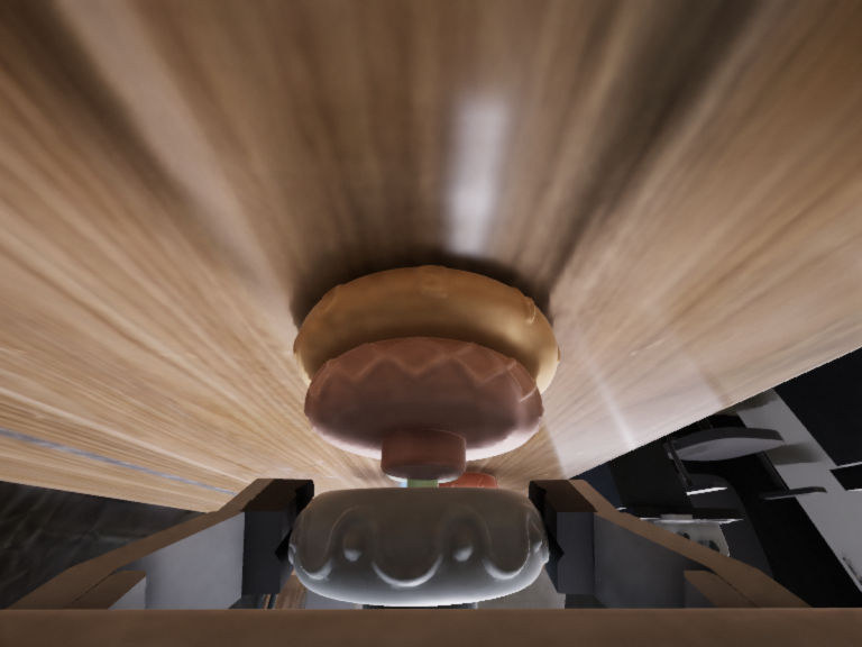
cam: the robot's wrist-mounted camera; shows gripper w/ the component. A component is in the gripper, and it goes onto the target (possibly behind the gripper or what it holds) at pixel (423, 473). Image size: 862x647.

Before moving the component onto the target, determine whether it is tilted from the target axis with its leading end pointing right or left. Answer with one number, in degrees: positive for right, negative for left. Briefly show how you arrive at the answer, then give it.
Leading end at (421, 491)
20 mm back along its center line: (420, 591)
If it were straight, that would be at (418, 593)
The difference has a component of 2.0 px right
At about 4.31 px/mm, that's 2.0 / 4.31 = 0.5 mm
Its back end leans asin(0.5 / 20) = 1° that way, so its leading end points left
So: -1

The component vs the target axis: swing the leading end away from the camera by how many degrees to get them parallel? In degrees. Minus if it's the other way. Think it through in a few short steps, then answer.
Leading end at (421, 491)
20 mm back along its center line: (420, 591)
If it were straight, that would be at (418, 593)
The difference has a component of 1.0 px farther from the camera
At about 0.56 px/mm, that's 1.0 / 0.56 = 1.8 mm
Its back end leans asin(1.8 / 20) = 5° that way, so its leading end points closer to the camera
So: 5
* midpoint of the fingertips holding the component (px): (421, 501)
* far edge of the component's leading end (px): (421, 495)
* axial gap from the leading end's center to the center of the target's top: 5.4 mm
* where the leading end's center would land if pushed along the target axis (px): (421, 470)
